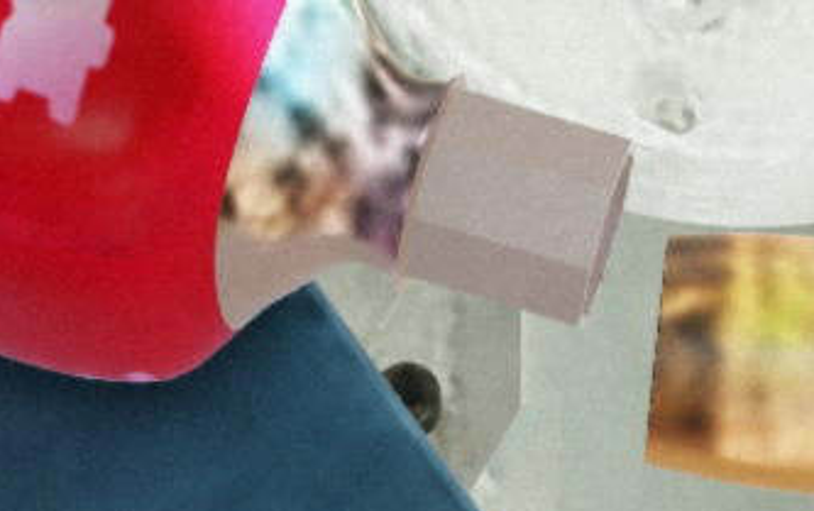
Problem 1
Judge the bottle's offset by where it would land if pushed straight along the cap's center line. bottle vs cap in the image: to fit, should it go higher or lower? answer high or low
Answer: low

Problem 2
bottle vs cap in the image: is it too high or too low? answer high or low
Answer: high

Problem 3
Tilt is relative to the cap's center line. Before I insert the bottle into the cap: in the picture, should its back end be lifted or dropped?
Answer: Dropped

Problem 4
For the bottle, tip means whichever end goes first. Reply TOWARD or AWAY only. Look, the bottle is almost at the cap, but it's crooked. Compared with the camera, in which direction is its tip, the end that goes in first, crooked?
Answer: TOWARD

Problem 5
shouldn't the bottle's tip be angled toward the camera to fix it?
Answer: no
